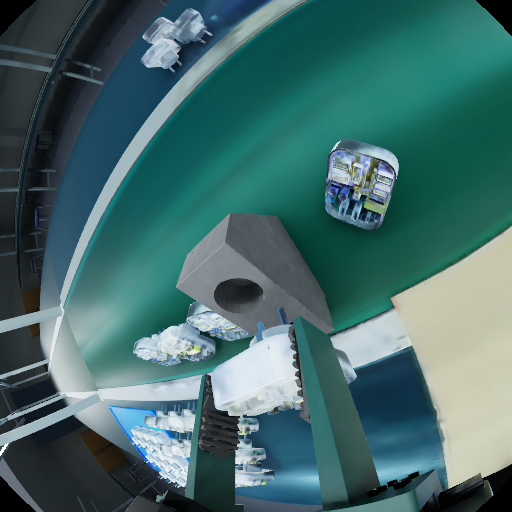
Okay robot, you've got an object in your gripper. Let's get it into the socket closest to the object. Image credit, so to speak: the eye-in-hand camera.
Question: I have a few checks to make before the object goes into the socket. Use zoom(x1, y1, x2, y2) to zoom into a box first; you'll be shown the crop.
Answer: zoom(110, 190, 350, 430)
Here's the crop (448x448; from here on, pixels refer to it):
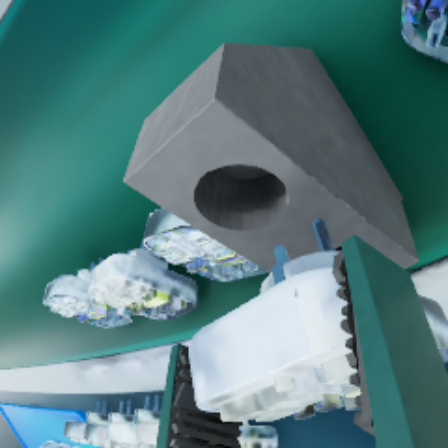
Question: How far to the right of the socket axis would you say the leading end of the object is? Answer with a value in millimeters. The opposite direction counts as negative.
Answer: 22.0
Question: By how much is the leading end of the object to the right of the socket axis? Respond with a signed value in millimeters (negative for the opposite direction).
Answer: 22.0
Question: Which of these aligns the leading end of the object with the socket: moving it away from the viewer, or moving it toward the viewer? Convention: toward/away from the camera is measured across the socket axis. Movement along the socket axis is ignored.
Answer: Away
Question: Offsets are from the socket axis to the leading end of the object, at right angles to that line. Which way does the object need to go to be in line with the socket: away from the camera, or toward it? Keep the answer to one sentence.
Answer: It needs to go away from the camera.
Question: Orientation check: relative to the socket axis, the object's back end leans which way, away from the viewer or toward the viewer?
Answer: Away
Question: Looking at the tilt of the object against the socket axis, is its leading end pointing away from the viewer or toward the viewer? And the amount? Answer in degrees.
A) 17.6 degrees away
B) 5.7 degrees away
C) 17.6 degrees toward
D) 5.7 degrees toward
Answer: D
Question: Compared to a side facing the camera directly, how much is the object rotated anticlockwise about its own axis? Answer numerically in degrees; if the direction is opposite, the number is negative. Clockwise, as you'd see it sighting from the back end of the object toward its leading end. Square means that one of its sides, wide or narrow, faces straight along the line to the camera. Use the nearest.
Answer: 31.2
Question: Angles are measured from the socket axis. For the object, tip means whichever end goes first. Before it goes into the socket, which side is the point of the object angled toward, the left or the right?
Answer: It's angled toward the left.
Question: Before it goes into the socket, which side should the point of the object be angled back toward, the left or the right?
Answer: It should be angled back toward the right.
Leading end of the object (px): (297, 233)
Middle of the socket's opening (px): (241, 200)
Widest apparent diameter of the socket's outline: 95 px
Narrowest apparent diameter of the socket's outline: 66 px
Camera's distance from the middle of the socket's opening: 18.2 cm
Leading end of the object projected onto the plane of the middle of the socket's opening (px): (294, 188)
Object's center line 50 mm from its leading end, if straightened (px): (306, 359)
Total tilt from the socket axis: 12.6 degrees
